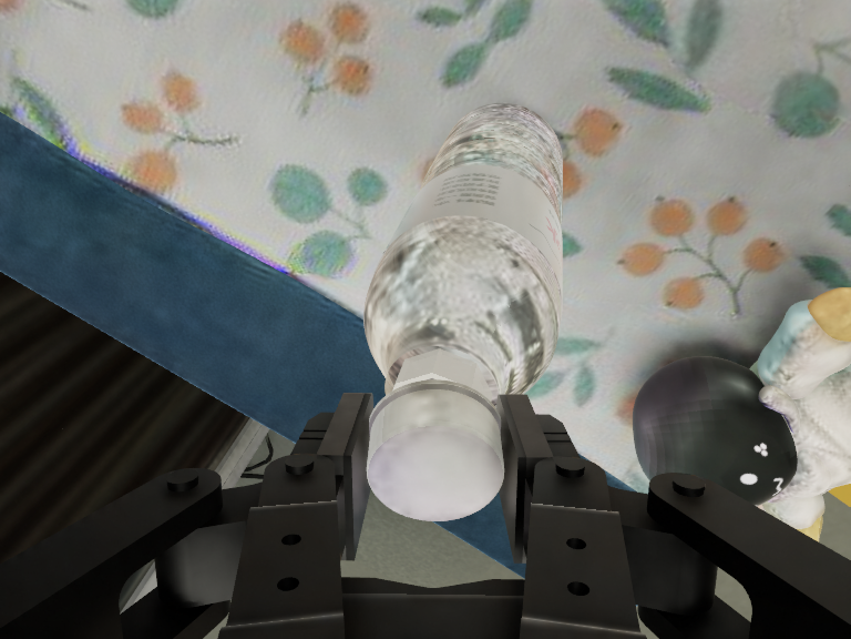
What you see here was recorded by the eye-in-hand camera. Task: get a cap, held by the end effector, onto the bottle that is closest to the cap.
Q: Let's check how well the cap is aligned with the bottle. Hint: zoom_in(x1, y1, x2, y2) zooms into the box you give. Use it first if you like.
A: zoom_in(320, 300, 540, 520)
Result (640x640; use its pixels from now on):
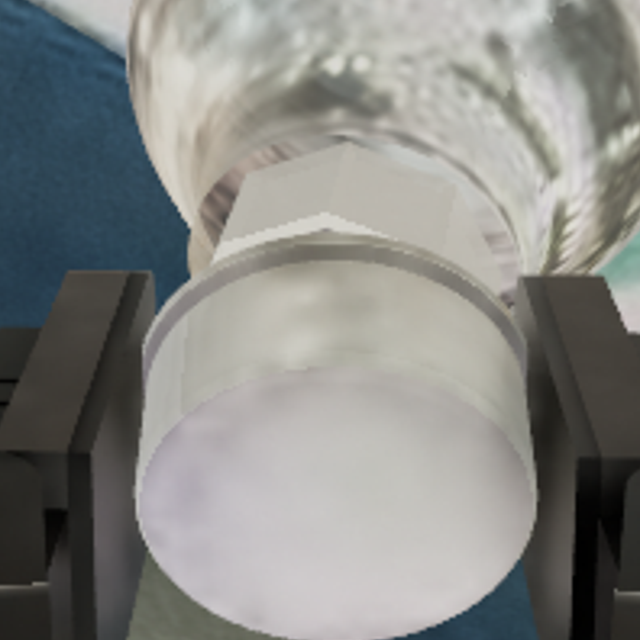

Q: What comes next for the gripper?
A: Tilt the cap's rear end 10° to the left, pivoting on its leading end. Move the cap 2.0 mm further from the camera. Then push it straight on.
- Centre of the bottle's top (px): (335, 339)
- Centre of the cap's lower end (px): (335, 384)
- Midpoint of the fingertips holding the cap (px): (333, 413)
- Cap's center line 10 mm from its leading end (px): (334, 476)
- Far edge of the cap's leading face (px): (298, 520)
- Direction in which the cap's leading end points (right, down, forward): [0.02, -0.55, 0.84]
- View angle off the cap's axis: 43°
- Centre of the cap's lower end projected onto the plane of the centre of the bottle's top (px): (350, 325)
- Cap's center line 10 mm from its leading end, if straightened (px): (313, 470)
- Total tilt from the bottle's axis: 10°
